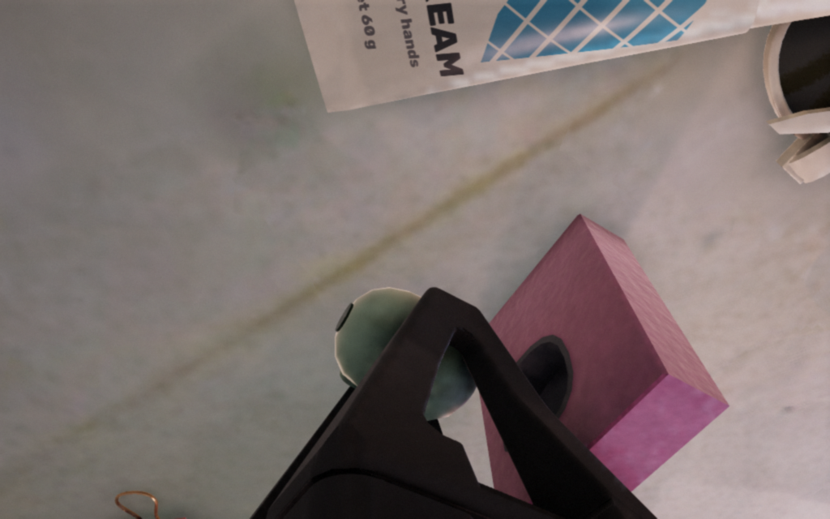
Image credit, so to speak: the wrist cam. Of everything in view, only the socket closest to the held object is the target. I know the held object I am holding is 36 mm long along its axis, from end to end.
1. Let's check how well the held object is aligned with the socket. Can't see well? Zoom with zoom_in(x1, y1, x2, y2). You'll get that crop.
zoom_in(320, 119, 720, 519)
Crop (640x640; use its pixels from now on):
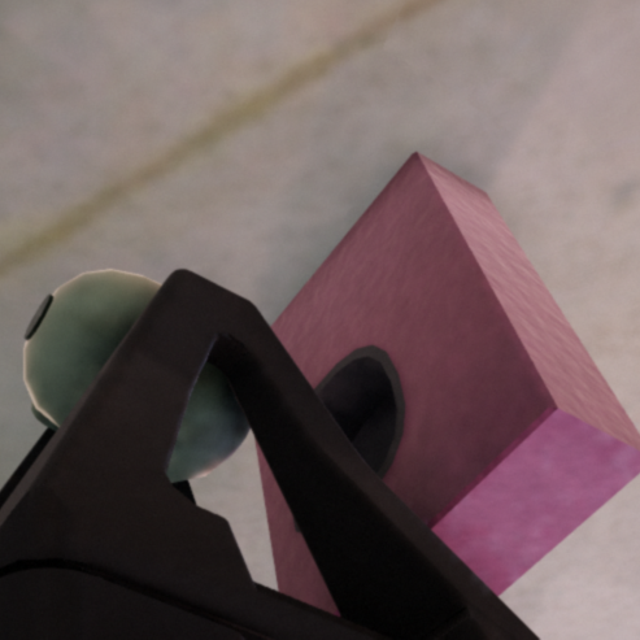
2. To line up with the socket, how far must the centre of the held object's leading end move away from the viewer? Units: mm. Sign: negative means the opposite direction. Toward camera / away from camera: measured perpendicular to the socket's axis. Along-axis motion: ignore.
6.3
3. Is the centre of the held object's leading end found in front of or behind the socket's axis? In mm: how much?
6.3 mm in front
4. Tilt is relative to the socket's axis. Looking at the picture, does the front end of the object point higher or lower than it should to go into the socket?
lower
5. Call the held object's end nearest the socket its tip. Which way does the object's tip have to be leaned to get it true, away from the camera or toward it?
Away
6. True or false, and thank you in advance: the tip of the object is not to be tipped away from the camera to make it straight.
False
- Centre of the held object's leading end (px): (240, 431)
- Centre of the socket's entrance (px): (339, 438)
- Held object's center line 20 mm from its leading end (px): (129, 368)
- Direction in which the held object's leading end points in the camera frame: [0.85, 0.51, 0.16]
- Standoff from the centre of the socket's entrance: 20.0 mm
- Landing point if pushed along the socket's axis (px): (344, 479)
